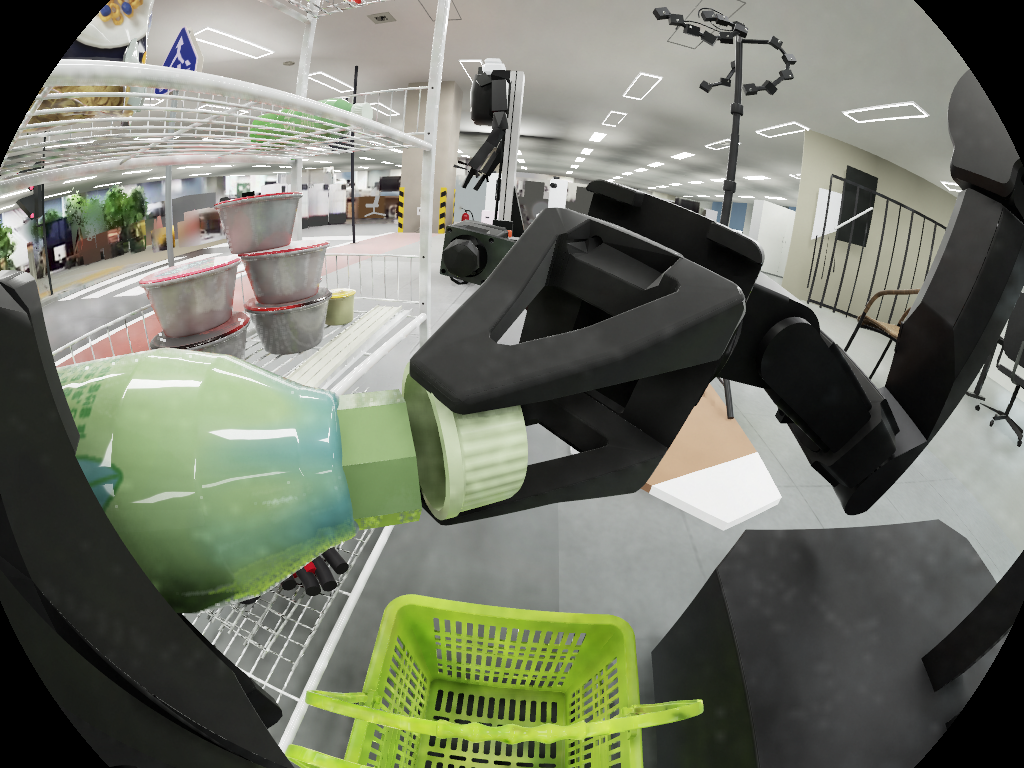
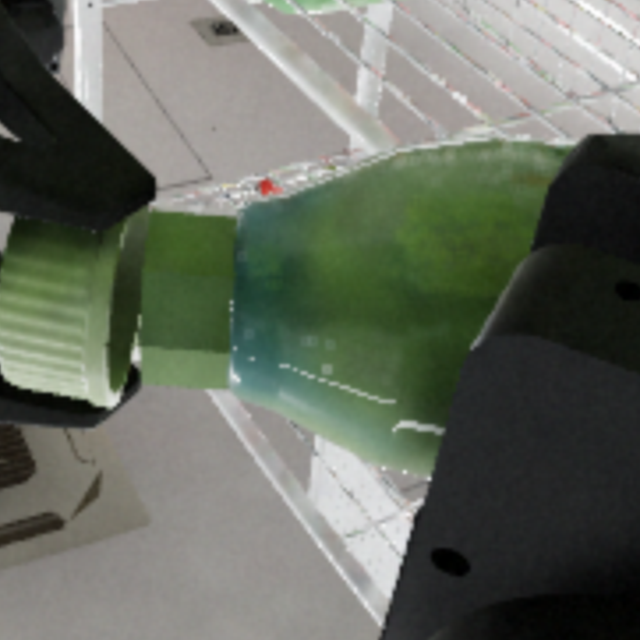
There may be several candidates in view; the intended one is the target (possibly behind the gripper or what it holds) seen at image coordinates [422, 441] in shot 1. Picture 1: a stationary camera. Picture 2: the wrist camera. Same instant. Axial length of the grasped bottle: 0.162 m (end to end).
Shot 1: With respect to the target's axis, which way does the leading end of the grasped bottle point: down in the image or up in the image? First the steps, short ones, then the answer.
Leading end at (408, 455)
50 mm back along its center line: (179, 481)
If it were straight, that would be at (174, 496)
The difference has a component of 15.0 px up in the image
At about 5.09 px/mm, that's 15.0 / 5.09 = 2.9 mm
Its rear end leans asin(2.9 / 50) = 3° that way, so its leading end points down in the image
Answer: down
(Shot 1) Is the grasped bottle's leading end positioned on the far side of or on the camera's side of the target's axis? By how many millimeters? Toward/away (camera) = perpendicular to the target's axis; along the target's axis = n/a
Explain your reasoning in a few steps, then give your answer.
Shot 1: leading end at (408, 455), target at (422, 441)
Shot 2: leading end at (147, 291), target at (126, 298)
Let g be the gap along the axis, d the offset away from shot 1's camera, and s the offset downward in shot 1
s ≈ 2.1 mm
In shot 1 it looks 3.4 mm out along the axis: 0.98 g + 0.22 d = 3.4
In shot 2 it looks -1.6 mm across the axis (down is positive): -0.99 d - 0.16 s = -1.6
Solving: g = 3.2 mm, d = 1.3 mm
Answer: far side, 1.3 mm
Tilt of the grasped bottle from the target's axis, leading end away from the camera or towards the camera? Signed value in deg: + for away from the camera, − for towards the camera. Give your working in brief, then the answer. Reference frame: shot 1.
Leading end at (408, 455)
50 mm back along its center line: (179, 481)
If it were straight, that would be at (174, 496)
The difference has a component of 7.5 px away from the camera
At about 1.85 px/mm, that's 7.5 / 1.85 = 4.1 mm
Its rear end leans asin(4.1 / 50) = 5° that way, so its leading end points towards the camera
Answer: -5
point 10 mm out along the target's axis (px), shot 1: (373, 451)
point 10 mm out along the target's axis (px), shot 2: (193, 309)
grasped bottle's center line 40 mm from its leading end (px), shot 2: (421, 308)
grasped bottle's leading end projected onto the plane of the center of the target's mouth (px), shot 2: (126, 288)
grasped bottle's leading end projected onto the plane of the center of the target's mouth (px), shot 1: (423, 452)
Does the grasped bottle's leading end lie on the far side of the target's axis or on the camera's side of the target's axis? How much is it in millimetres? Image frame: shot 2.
camera's side, 1.9 mm
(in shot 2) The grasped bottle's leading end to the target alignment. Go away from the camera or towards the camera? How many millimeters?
away, 1.9 mm
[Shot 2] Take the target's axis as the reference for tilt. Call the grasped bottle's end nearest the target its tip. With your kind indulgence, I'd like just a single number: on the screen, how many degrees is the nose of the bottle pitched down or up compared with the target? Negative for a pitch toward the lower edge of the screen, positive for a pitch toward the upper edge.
-4°
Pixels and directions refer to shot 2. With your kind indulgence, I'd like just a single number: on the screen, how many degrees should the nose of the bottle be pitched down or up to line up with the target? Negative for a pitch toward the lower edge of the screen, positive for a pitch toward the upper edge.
+4°
